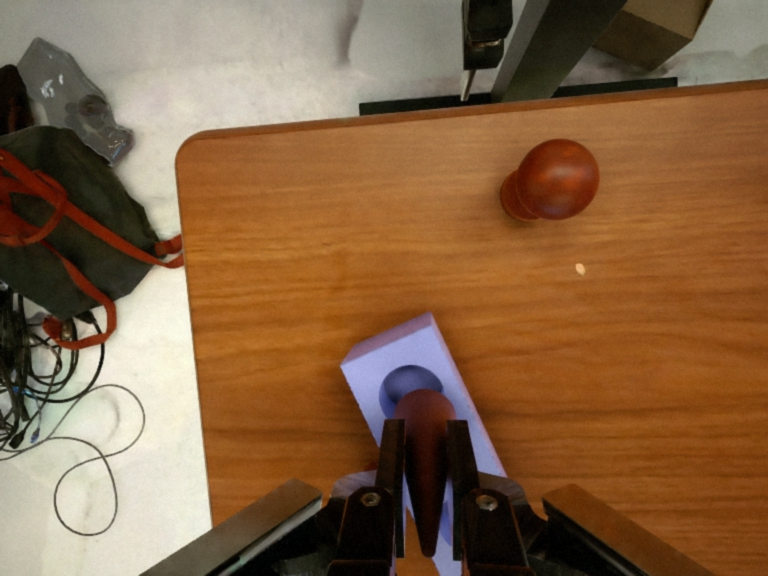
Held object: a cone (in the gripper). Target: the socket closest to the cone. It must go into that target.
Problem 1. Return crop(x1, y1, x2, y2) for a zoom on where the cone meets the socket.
crop(260, 276, 560, 576)
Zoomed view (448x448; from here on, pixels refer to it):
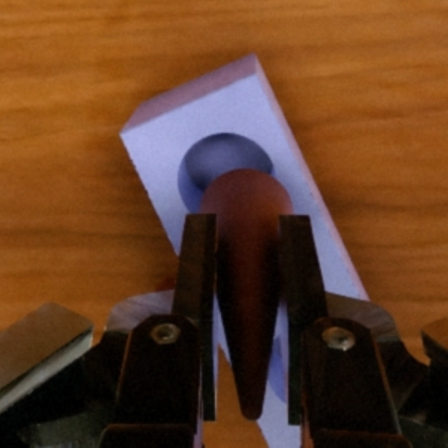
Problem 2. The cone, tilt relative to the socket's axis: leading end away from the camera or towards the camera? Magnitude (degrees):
1° towards
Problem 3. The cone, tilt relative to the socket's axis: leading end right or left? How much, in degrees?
1° left
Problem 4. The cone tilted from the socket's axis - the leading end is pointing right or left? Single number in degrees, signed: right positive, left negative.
-1
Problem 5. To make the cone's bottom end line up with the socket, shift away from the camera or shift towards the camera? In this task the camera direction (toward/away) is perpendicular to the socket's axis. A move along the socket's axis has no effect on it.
towards
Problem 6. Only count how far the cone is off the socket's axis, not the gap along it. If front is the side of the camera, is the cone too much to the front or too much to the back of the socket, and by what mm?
Too much to the back, 7.6 mm.
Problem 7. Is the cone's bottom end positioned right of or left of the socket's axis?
right
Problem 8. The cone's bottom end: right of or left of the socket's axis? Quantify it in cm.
0.55 cm right
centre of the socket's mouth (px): [226, 181]
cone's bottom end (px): [246, 214]
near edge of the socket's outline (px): [228, 132]
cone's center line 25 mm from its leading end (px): [247, 258]
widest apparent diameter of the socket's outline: 100 px
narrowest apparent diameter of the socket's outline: 95 px
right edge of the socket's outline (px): [276, 184]
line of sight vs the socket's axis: 19°
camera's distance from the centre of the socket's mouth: 18.6 cm
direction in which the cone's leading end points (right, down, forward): [0.08, -0.11, 0.99]
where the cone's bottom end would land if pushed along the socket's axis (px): [246, 210]
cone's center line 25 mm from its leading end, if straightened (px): [245, 256]
